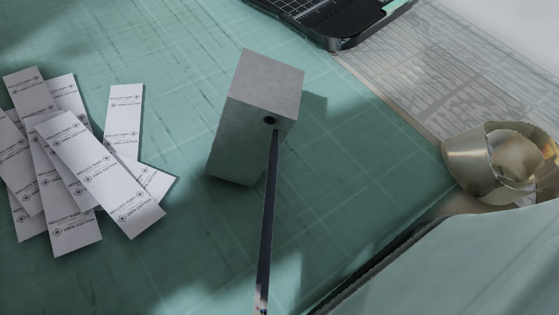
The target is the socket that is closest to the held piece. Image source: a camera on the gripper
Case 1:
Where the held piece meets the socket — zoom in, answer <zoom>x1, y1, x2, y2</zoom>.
<zoom>220, 110, 320, 210</zoom>
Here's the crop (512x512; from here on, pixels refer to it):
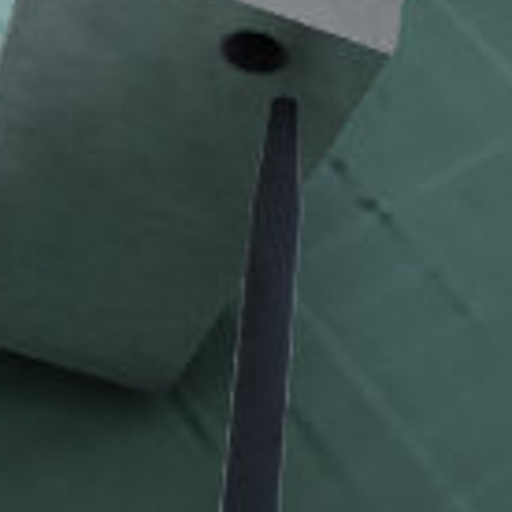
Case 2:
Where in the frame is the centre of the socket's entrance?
(253, 52)
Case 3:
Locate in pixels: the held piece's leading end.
(284, 104)
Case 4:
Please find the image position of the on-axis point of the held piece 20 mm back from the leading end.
(268, 294)
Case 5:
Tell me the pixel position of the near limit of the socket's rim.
(257, 32)
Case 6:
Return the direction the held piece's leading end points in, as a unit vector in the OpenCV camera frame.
[0.06, -0.85, 0.52]
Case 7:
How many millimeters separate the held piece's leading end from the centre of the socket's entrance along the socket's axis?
3 mm
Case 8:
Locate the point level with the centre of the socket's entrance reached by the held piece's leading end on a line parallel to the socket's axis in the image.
(288, 82)
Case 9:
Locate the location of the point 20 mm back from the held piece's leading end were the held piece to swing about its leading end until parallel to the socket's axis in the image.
(247, 288)
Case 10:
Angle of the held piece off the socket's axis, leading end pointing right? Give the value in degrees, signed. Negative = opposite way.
-5
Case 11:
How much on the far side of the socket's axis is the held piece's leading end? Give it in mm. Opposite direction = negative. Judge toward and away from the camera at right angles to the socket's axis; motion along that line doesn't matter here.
3
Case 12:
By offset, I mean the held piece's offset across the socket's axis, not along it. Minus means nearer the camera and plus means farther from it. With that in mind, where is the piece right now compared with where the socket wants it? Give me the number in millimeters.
+3 mm
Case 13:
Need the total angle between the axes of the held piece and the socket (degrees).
6
